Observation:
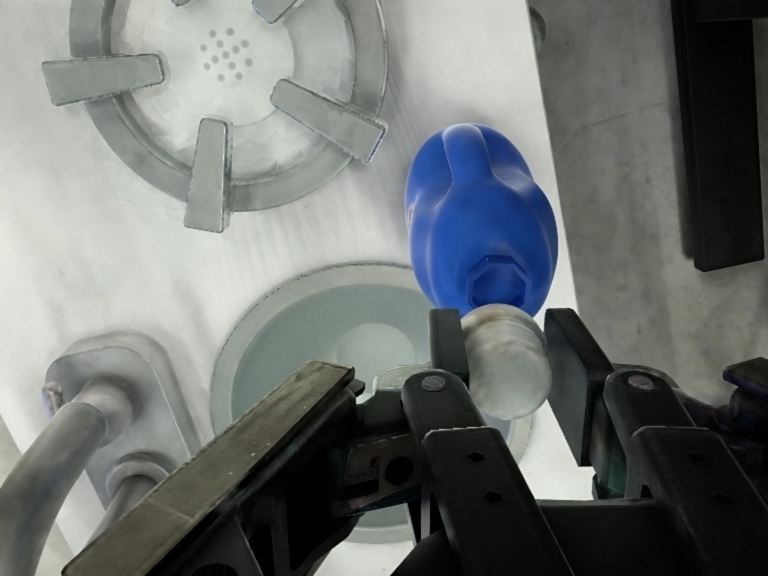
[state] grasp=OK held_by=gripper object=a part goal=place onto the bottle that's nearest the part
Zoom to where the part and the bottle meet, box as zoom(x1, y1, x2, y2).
zoom(370, 220, 590, 440)
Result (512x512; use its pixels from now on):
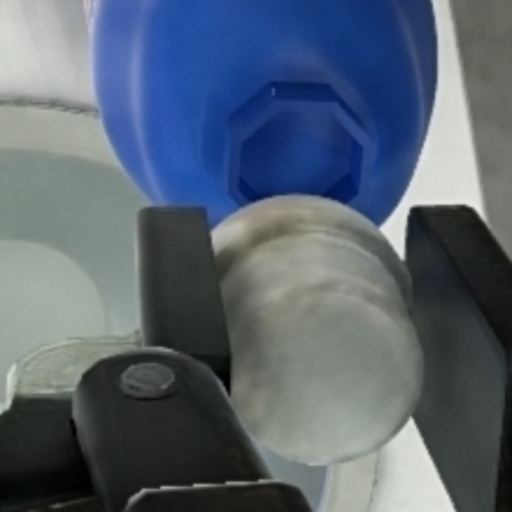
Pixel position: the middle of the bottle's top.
[300, 169]
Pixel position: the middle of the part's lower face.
[292, 299]
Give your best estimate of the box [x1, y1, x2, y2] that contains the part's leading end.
[181, 193, 404, 403]
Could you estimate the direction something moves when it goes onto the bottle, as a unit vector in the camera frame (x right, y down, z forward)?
[0.03, -0.36, 0.93]
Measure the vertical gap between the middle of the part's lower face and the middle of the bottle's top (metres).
0.031
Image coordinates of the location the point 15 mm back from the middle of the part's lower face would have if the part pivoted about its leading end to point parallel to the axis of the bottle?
[310, 363]
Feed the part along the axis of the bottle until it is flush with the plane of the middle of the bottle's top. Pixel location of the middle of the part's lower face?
[262, 194]
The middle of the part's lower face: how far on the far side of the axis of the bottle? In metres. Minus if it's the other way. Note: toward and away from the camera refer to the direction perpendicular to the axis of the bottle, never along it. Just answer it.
0.002
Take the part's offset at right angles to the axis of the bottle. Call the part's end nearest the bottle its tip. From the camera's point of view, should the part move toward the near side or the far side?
Toward the near side.
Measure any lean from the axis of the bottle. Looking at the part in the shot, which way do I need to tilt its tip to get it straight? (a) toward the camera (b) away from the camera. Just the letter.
a
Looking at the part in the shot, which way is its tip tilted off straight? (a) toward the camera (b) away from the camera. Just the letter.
b
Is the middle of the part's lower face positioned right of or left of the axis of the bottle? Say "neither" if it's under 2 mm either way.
left
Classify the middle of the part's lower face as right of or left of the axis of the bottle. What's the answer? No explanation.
left
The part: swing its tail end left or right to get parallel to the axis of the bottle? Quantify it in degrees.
3° left
